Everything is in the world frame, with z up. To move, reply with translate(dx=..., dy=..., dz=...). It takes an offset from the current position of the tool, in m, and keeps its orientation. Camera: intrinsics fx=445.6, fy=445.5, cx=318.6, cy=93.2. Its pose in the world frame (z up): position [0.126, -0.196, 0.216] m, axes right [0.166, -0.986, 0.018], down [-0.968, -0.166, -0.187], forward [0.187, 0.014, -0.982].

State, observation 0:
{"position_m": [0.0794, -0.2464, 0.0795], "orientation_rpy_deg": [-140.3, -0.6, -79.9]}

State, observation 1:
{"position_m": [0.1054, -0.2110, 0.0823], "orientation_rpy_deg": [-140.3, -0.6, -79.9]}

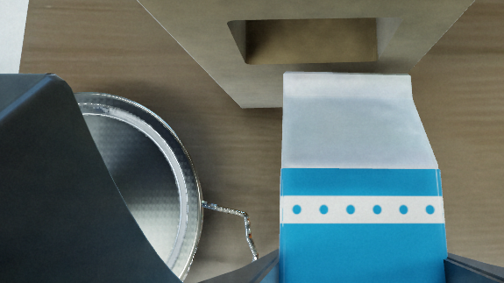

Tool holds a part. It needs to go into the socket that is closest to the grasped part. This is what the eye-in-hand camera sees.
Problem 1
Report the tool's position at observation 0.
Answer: [0.0794, -0.2464, 0.0795]

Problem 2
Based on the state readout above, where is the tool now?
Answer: [0.1054, -0.2110, 0.0823]
